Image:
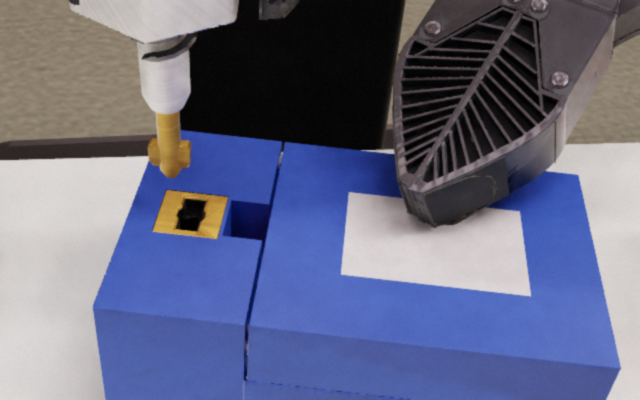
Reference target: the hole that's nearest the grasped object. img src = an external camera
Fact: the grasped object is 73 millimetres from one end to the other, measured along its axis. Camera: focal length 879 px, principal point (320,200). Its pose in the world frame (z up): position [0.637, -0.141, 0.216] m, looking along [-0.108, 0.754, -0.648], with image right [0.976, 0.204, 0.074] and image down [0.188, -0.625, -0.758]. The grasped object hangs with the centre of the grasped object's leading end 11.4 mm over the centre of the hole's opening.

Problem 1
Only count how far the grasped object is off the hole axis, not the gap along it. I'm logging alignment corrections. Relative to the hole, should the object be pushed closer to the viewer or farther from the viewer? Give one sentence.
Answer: It should be pushed closer to the viewer.
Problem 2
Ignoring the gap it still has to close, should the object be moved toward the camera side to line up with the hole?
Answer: Yes
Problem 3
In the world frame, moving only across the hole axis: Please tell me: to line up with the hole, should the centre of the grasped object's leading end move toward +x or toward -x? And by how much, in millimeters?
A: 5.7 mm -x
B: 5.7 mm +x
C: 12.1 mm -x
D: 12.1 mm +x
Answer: B
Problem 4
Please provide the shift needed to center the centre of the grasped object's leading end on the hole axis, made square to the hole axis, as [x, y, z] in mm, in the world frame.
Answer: [5.7, -1.2, 0.0]
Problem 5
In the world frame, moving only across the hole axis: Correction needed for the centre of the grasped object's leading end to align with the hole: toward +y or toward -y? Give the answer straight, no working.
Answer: -y
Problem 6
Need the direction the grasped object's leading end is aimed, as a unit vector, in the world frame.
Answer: [-0.02, 0.08, -1.00]
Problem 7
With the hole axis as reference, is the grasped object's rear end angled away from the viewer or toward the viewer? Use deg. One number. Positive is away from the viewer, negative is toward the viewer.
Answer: -4.8
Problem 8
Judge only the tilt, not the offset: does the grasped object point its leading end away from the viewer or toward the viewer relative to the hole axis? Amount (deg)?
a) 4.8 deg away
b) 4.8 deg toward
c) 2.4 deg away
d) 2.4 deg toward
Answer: a
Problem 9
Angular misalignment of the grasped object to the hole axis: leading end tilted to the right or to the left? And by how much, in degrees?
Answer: 0.7 deg right
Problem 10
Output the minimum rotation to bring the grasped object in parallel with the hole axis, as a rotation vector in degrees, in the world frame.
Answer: [-5, -1, 0]
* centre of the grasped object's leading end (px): (171,175)
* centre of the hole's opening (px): (191,213)
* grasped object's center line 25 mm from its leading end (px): (167,103)
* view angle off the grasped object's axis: 46.2 deg
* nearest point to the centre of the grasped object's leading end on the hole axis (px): (190,181)
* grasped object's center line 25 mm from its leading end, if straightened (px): (168,98)
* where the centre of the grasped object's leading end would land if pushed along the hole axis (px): (173,206)
